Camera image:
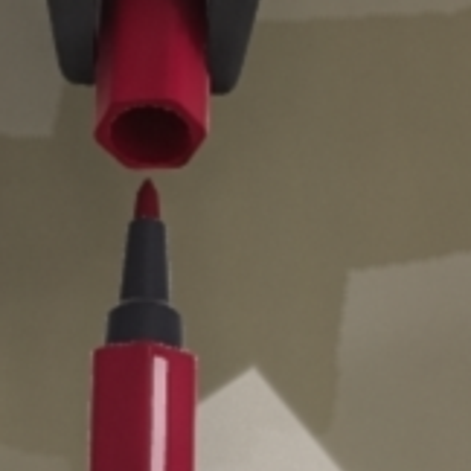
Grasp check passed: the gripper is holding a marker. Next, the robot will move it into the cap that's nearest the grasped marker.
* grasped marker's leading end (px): [147, 178]
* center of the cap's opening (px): [150, 136]
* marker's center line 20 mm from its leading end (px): [143, 385]
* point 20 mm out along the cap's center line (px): [142, 315]
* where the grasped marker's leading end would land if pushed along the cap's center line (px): [150, 108]
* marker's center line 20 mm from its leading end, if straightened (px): [139, 368]

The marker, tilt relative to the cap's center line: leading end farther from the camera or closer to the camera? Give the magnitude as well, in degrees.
closer, 10.9 degrees

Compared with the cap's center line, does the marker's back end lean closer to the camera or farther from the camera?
farther

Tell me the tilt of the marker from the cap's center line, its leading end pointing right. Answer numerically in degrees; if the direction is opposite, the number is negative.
-1.1

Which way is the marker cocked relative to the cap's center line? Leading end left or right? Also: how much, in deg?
left, 1.1 degrees

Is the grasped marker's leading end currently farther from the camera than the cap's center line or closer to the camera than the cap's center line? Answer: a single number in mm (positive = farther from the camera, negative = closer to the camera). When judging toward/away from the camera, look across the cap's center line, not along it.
-3.9

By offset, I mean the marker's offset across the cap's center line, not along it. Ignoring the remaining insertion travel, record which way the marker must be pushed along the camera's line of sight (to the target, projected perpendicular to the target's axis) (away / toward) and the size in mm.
Away, 3.9 mm
